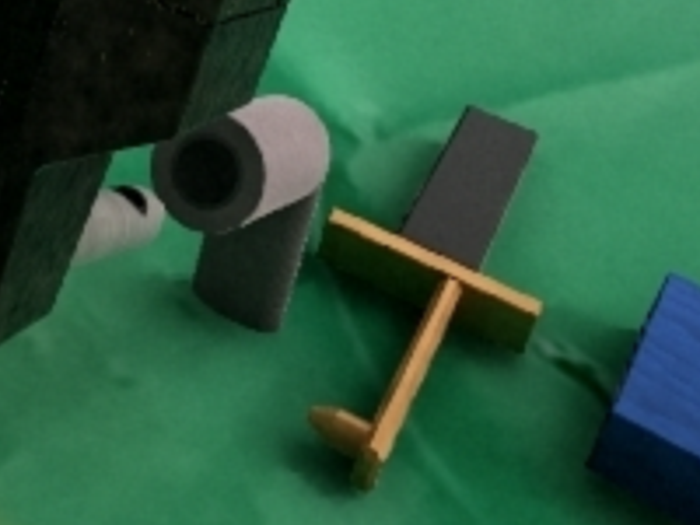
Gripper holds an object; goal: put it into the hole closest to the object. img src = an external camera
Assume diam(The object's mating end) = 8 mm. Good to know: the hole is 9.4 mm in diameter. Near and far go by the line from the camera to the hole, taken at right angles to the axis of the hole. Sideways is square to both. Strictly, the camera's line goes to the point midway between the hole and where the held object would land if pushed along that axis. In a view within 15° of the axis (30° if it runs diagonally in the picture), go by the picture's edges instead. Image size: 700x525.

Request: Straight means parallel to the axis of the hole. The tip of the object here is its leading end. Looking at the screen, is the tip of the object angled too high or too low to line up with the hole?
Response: Too low
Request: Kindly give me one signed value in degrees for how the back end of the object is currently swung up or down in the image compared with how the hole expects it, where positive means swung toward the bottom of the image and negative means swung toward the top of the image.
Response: -3°
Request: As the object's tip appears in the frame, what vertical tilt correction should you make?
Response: Tip tilted up
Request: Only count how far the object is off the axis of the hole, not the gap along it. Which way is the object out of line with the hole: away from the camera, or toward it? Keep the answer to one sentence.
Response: It is out of line away from the camera.
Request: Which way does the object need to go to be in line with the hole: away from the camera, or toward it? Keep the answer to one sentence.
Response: It needs to go toward the camera.
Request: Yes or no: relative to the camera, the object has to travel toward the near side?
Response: Yes
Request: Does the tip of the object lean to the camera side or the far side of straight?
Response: It leans to the far side, by 2°.
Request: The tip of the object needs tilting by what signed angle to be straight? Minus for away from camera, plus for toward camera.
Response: +2°
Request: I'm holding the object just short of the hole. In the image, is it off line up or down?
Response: down
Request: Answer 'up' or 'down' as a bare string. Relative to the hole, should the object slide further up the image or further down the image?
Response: up
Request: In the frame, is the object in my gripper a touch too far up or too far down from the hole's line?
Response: down
